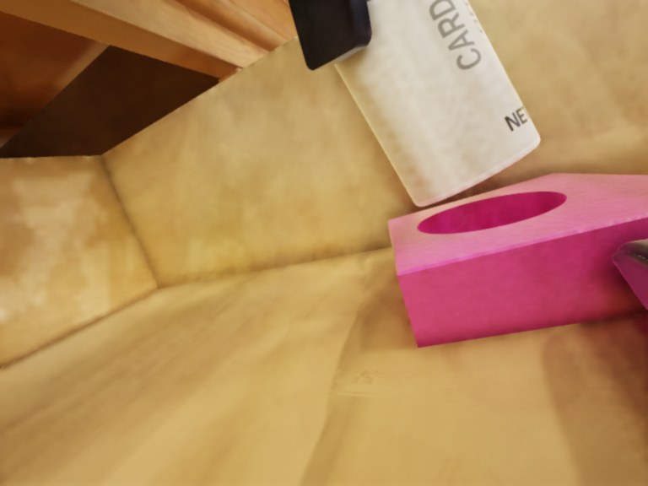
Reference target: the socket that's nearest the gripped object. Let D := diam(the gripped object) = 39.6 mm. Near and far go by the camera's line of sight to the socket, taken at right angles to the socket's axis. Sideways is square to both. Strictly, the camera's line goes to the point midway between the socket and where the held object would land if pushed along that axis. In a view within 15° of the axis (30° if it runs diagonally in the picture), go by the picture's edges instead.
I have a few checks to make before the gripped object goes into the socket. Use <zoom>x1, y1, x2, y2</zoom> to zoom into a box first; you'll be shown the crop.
<zoom>220, 0, 610, 390</zoom>
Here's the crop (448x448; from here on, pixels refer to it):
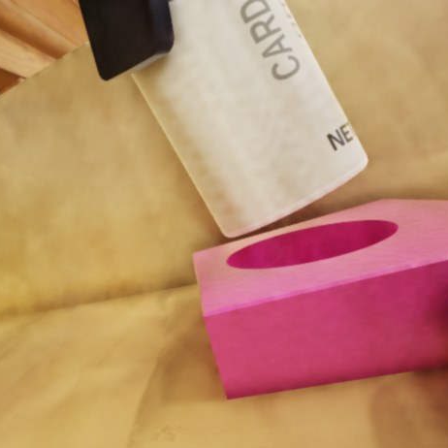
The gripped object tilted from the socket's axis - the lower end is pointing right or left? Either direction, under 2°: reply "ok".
right
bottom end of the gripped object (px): (289, 203)
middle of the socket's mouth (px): (301, 243)
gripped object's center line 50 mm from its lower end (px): (202, 46)
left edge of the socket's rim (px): (226, 259)
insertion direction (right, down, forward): [0.31, 0.93, 0.18]
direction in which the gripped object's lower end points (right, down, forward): [0.52, 0.85, 0.07]
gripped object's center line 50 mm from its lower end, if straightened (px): (248, 15)
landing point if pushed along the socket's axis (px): (299, 246)
